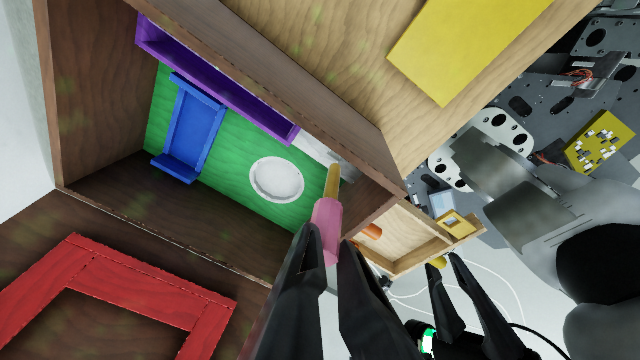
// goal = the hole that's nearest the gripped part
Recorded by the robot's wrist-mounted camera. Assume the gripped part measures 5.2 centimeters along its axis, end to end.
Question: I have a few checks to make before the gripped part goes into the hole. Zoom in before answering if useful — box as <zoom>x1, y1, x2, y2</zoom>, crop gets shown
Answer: <zoom>280, 120, 380, 220</zoom>
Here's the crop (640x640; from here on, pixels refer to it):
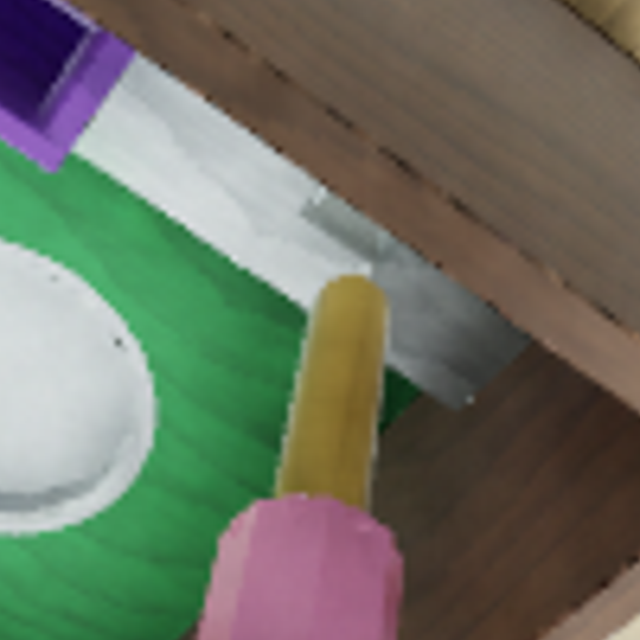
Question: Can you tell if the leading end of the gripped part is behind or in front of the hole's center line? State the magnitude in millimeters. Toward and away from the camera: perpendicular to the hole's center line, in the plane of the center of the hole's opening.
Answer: behind, 2 mm
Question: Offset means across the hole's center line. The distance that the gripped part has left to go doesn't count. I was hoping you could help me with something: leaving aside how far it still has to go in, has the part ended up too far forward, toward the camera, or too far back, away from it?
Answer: back
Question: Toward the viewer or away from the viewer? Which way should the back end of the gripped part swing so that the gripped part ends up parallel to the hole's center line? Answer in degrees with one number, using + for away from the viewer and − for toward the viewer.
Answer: -8
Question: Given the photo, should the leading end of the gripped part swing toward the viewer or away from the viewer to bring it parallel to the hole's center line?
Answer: away
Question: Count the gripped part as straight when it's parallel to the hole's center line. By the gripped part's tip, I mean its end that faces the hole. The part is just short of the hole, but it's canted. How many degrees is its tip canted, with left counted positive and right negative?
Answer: -2°
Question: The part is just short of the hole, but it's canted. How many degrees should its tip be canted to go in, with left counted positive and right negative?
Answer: +2°
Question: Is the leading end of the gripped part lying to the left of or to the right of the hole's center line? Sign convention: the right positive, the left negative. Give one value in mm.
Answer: -1
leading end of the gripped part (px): (354, 287)
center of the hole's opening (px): (371, 205)
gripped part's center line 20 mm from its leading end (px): (328, 455)
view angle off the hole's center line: 25 deg
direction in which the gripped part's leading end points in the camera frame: [0.15, -0.64, 0.75]
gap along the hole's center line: 11 mm
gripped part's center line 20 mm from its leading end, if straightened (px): (342, 426)
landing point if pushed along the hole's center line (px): (360, 229)
